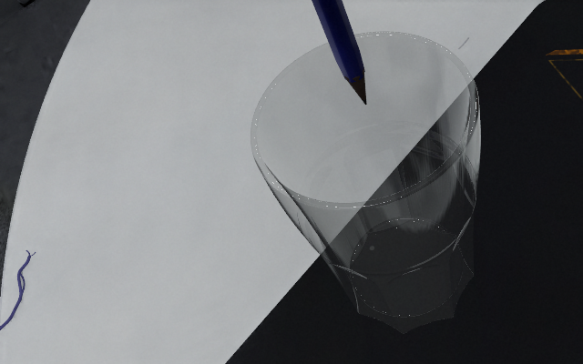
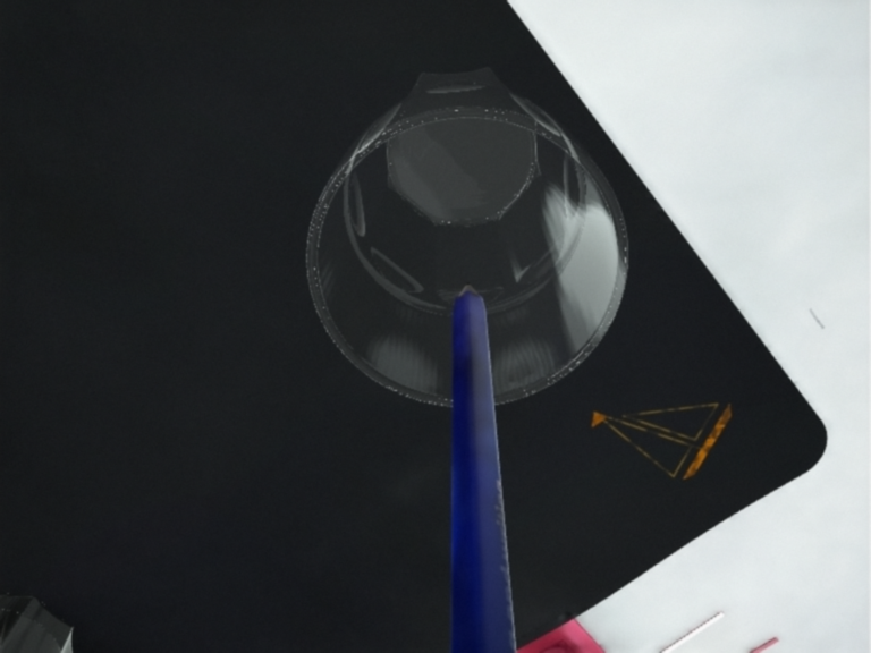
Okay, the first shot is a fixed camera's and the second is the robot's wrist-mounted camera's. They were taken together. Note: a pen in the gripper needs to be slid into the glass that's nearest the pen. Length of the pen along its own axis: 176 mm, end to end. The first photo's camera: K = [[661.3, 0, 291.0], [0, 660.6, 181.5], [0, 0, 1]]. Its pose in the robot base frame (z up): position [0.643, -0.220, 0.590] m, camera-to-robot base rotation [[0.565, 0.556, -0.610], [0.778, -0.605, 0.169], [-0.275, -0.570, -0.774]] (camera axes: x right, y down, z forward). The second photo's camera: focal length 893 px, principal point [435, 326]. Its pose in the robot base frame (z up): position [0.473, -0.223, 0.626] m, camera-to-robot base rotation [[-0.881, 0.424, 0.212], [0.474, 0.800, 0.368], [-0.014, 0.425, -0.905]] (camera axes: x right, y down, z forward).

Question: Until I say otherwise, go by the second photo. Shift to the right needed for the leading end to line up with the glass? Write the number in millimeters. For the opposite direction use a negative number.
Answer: -0.1
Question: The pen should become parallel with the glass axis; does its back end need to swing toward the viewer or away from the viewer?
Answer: Away
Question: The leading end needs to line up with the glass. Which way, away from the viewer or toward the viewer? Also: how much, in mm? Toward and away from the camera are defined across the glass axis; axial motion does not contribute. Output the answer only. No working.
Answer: Toward, 2.9 mm
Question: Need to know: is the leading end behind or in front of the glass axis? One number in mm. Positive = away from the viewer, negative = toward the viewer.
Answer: +2.9
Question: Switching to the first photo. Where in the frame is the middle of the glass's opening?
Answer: [359, 111]
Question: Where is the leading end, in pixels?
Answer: [366, 104]
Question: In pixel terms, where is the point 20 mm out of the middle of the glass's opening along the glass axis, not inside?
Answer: [346, 69]
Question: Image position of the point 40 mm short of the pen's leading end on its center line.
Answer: [332, 16]
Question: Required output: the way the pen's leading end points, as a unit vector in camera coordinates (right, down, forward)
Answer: [0.33, 0.55, 0.77]
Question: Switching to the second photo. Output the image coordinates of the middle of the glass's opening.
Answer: [467, 269]
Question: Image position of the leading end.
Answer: [468, 283]
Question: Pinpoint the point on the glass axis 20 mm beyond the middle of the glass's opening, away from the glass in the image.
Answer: [468, 302]
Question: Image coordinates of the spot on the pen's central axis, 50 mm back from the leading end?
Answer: [471, 369]
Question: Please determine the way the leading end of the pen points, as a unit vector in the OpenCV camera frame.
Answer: [0.02, -0.37, 0.93]
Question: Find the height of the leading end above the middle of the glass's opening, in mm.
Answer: 1.8 mm
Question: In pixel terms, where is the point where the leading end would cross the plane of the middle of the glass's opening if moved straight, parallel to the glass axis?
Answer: [468, 280]
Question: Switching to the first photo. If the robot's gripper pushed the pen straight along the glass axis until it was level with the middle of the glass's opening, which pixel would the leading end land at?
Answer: [367, 108]
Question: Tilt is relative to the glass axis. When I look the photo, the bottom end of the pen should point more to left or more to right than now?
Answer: left
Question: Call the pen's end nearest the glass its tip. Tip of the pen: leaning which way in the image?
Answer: Right
